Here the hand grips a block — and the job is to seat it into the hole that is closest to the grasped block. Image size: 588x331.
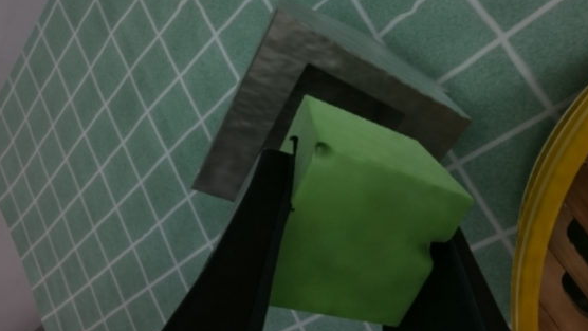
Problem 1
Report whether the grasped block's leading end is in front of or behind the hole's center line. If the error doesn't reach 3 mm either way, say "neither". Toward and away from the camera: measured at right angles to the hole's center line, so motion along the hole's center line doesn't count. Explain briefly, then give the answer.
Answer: Leading end at (338, 174), hole at (332, 136)
Gap along the axis ≈ 23.6 mm
Pushed straight in, it lands at (329, 132)
Its miss has a component of 4.4 px toward the viewer
Scale that way ≈ 2.61 px/mm
Offset = 4.4 / 2.61 = 1.7 mm
=> neither
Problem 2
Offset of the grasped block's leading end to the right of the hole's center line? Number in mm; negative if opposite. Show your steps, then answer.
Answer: Leading end at (338, 174), hole at (332, 136)
Gap along the axis ≈ 23.6 mm
Pushed straight in, it lands at (329, 132)
Its miss has a component of 1.5 px to the left
Scale that way ≈ 3.01 px/mm
Offset = 1.5 / 3.01 = 0.5 mm
=> -0.5
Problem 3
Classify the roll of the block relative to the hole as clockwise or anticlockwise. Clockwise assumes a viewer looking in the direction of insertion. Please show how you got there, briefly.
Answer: Across its leading end, its midline runs from (277, 154) to (390, 191)
Matched to the hole, that would run from (279, 150) to (388, 194)
So it's rolled about 4° anticlockwise
=> Anticlockwise
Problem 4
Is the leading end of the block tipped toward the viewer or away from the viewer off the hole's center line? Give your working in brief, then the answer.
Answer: If it were straight, the block would be seen about 36° from end-on
It's seen about 29° from end-on
Its rear end leans 36 - 29 = 7° toward the viewer, so its leading end points away from the viewer
=> Away
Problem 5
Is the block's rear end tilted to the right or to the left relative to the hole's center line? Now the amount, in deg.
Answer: Right, 5°
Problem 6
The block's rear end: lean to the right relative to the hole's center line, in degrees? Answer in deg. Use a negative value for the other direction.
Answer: 5
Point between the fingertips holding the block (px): (350, 195)
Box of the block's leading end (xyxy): [252, 92, 418, 238]
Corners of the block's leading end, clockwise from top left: (304, 92), (418, 140), (364, 238), (252, 209)
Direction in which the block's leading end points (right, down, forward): [-0.24, -0.37, 0.90]
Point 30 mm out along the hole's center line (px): (343, 193)
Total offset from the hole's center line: 1.8 mm
